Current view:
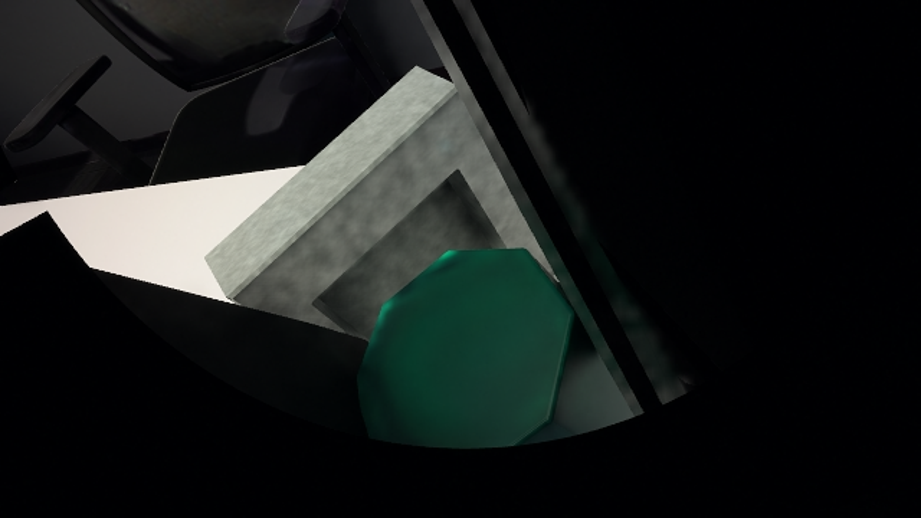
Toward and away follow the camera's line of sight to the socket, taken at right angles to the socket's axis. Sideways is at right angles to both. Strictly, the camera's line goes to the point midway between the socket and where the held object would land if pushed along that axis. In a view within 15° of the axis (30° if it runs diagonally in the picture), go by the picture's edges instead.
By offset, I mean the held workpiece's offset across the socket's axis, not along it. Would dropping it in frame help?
Yes
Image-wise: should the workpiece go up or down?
Down
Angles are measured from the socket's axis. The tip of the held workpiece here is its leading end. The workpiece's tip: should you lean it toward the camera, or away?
toward
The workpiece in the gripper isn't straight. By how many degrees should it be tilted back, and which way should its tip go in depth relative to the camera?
3°, tip toward the camera
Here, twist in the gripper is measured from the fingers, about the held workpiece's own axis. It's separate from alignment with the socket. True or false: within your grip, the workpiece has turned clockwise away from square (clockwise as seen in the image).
False
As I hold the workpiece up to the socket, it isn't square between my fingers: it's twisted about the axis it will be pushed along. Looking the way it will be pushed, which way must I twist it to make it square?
Clockwise
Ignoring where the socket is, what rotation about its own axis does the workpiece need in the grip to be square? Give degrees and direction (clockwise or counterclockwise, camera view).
8° clockwise
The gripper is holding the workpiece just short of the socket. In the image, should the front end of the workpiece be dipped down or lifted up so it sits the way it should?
down
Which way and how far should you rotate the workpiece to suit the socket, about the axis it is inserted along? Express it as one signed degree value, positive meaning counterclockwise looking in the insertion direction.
-9°
